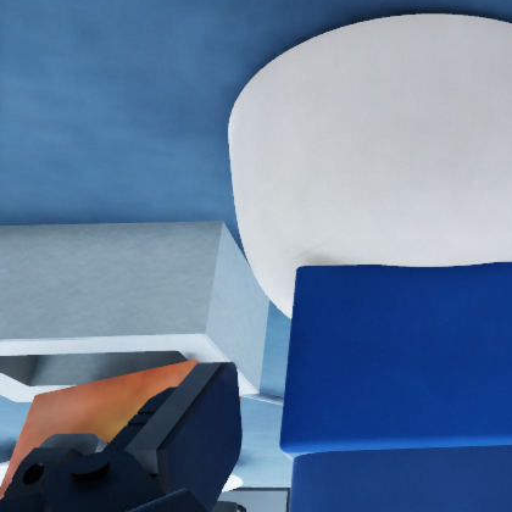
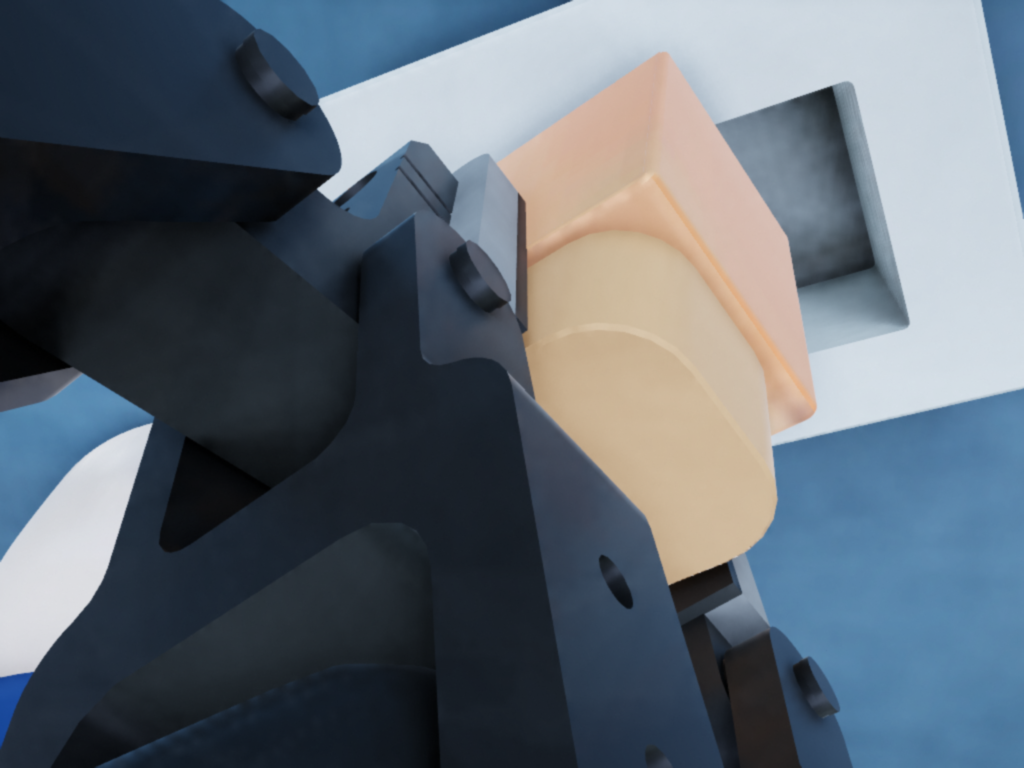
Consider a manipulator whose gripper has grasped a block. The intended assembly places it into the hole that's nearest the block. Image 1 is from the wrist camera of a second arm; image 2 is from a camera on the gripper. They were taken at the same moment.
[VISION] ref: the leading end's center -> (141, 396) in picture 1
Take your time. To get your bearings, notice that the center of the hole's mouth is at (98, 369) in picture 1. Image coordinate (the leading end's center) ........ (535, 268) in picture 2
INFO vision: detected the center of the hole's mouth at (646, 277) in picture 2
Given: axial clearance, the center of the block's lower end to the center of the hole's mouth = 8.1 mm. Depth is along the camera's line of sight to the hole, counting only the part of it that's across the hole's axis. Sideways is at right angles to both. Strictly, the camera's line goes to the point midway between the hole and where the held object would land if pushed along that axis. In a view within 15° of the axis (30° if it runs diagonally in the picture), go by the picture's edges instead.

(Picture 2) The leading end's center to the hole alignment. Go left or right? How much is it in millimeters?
14.9 mm right
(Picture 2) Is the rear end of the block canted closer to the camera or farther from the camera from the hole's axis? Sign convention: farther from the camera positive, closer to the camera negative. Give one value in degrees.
11
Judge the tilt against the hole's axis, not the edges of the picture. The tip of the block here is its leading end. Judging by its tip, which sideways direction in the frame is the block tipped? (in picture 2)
Left
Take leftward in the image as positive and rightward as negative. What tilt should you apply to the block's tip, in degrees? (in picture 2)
-7°
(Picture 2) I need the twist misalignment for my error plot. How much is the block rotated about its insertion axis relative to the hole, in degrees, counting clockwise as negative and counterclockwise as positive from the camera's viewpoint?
15°
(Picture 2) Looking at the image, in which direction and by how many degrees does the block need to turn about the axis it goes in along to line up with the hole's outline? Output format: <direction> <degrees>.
clockwise 15
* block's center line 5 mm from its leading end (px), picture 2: (530, 285)
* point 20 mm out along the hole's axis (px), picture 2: (635, 318)
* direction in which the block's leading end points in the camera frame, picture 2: [0.15, -0.56, 0.82]
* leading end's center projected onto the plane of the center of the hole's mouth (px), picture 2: (544, 254)
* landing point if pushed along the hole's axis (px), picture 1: (145, 374)
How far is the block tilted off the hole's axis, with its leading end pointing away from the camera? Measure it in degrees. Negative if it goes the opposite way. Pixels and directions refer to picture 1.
12
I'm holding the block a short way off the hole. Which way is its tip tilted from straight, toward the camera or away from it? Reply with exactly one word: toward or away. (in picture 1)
away
